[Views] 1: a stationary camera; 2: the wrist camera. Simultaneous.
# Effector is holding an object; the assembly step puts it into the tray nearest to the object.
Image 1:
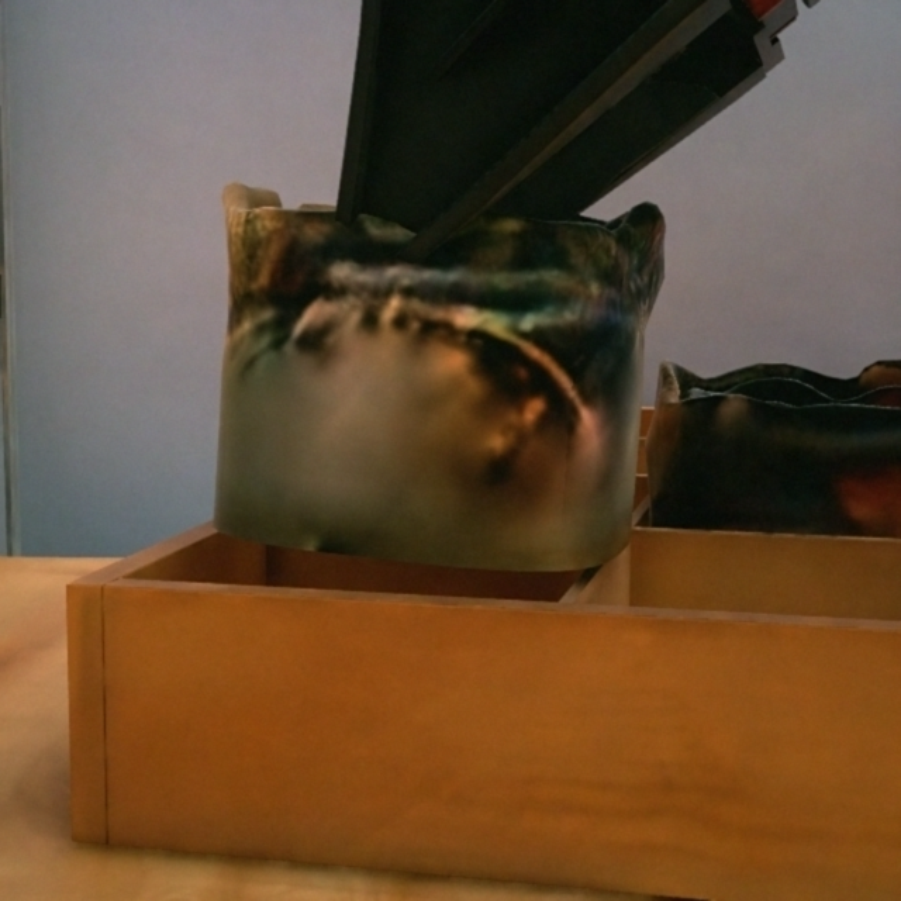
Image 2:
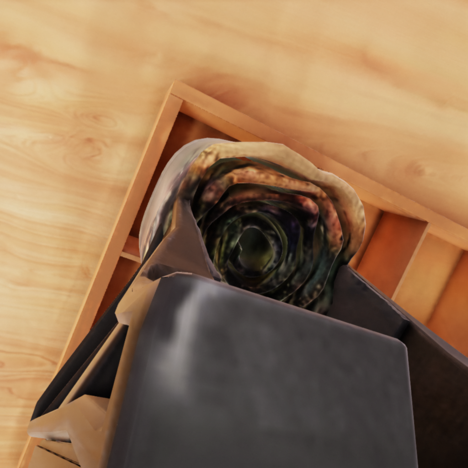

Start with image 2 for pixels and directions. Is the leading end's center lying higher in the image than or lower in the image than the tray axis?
Lower
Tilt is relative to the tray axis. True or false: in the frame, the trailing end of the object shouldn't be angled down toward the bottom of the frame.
True
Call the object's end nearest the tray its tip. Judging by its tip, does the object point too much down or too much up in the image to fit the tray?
up
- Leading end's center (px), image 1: (428, 532)
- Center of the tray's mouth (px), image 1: (389, 552)
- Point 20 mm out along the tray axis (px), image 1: (389, 453)
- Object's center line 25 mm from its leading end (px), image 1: (436, 407)
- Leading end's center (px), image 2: (223, 223)
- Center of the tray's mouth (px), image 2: (225, 207)
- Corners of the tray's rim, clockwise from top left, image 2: (183, 98), (320, 167), (260, 299), (120, 251)
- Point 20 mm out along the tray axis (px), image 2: (234, 213)
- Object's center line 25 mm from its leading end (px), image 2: (236, 236)
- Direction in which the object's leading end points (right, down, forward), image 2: [-0.26, -0.27, 0.93]
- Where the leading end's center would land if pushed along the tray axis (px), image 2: (221, 222)
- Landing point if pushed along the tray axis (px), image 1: (428, 553)
